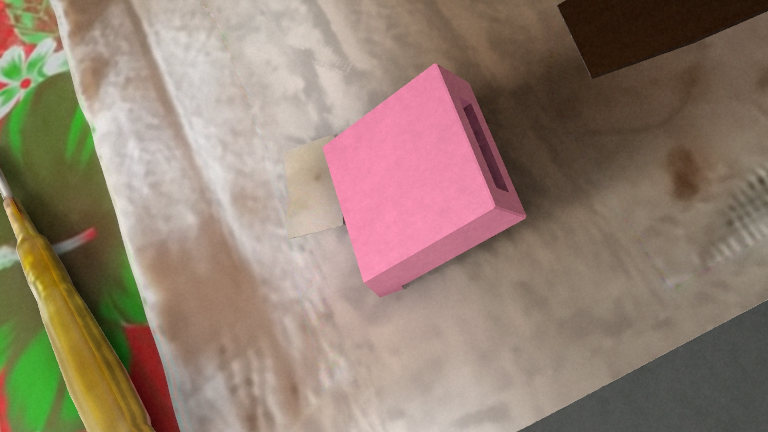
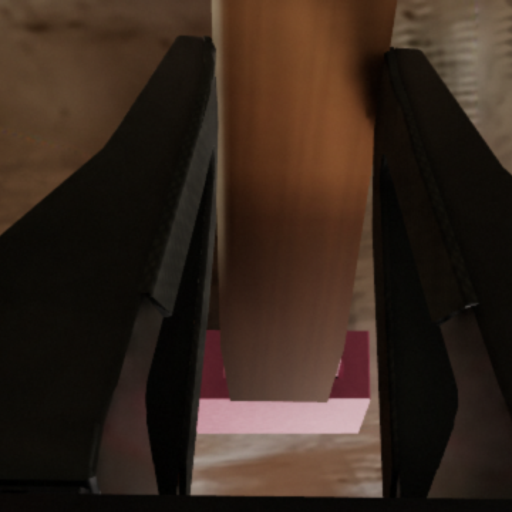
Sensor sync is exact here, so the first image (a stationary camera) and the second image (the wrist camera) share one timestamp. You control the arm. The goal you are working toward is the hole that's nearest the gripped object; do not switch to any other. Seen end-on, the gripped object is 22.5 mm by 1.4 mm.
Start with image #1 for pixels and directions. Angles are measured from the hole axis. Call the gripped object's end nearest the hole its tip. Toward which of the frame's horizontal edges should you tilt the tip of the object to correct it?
Toward the bottom edge

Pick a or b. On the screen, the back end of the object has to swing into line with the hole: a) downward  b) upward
b

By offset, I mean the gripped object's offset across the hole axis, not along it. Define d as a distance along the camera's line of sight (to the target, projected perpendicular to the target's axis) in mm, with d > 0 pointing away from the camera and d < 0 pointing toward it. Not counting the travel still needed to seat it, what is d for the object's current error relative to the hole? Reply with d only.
-13

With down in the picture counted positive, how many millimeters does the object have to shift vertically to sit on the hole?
8 mm

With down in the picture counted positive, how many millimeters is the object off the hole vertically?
-8 mm

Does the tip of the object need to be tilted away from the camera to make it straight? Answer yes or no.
yes

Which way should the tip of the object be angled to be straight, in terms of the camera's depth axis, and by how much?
Away from the camera, 14°

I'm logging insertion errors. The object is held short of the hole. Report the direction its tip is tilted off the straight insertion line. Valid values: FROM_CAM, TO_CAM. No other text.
TO_CAM
